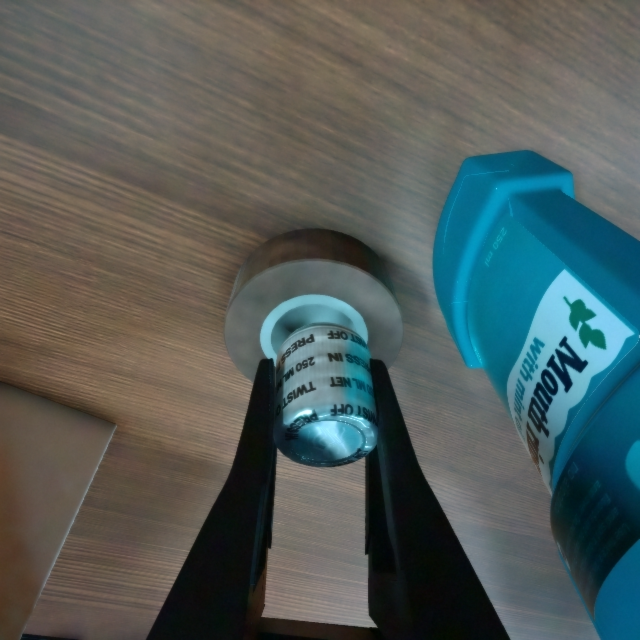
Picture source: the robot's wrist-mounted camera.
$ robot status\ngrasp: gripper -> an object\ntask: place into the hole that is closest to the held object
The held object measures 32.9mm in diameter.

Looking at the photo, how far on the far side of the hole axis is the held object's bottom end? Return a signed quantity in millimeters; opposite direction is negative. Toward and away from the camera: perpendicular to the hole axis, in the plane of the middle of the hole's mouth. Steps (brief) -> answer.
Leading end at (323, 352), hole at (314, 339)
Gap along the axis ≈ 13.1 mm
Pushed straight in, it lands at (322, 330)
Its miss has a component of 9.4 px nearer to the camera
Scale that way ≈ 2.03 px/mm
Offset = 9.4 / 2.03 = 4.6 mm
=> -4.6
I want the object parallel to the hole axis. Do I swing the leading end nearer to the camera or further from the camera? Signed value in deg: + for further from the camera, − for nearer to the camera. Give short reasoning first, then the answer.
If it were straight, the object would be seen about 41° from end-on
It's seen about 45° from end-on
Its rear end leans 45 - 41 = 4° further from the camera, so its leading end points nearer to the camera
=> 4
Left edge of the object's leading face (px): (279, 353)
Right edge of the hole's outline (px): (357, 338)
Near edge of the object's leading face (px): (322, 319)
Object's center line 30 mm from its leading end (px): (325, 423)
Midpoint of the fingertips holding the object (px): (325, 368)
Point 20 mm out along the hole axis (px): (314, 375)
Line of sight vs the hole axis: 39°
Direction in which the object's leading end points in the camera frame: [-0.02, -0.65, 0.76]
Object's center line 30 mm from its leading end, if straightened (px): (325, 418)
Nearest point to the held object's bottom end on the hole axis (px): (314, 362)
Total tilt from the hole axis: 5°
